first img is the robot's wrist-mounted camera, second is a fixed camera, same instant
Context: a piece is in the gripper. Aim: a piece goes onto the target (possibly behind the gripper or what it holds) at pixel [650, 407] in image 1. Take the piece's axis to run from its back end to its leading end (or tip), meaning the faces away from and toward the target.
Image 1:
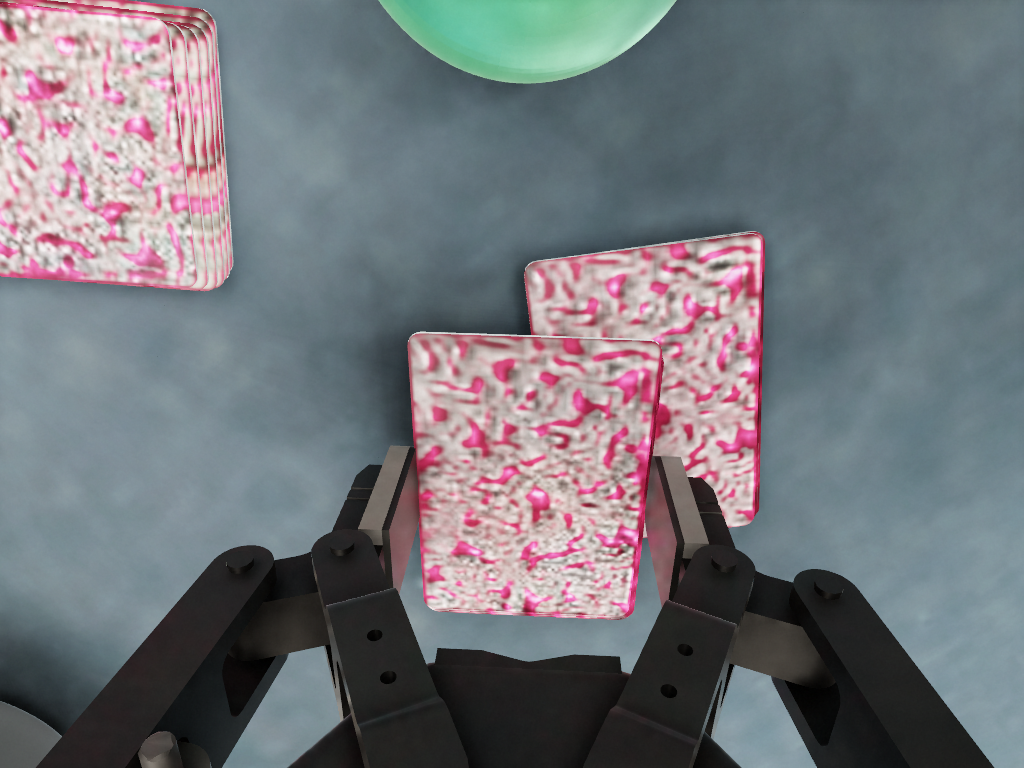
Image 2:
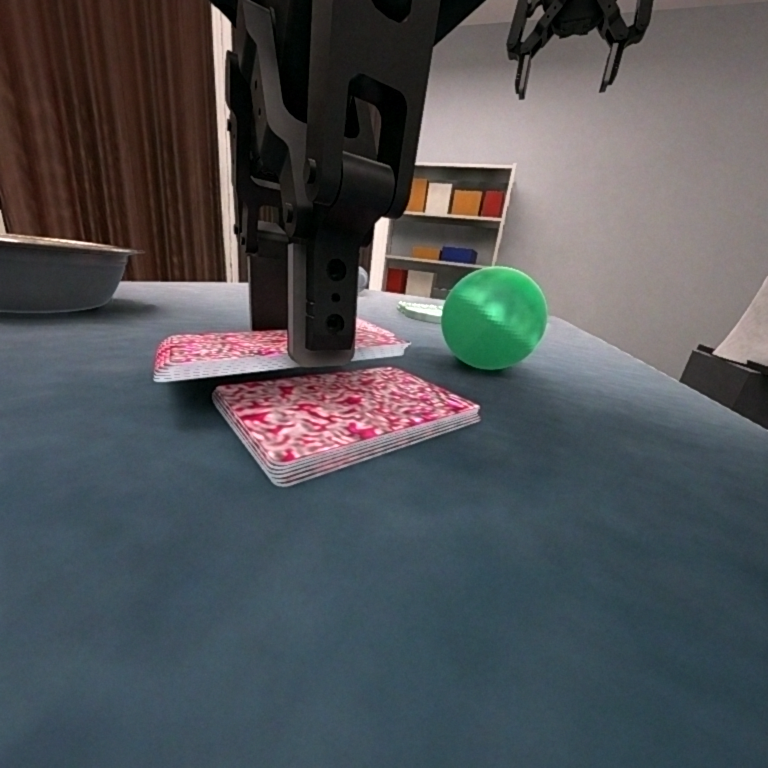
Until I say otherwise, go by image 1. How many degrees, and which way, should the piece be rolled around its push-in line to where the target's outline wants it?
7° counterclockwise.
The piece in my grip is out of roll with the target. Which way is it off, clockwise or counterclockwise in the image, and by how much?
Clockwise, by 7°.
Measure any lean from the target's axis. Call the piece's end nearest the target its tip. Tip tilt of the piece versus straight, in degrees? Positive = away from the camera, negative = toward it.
-2°
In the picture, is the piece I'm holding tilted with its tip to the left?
No
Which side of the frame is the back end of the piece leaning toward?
Left
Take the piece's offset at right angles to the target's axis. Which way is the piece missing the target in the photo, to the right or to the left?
It's missing it to the left.
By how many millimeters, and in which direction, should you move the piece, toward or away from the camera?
11 mm toward the camera
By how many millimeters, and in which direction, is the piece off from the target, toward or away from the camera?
11 mm away from the camera
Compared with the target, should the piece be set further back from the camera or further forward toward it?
Further forward
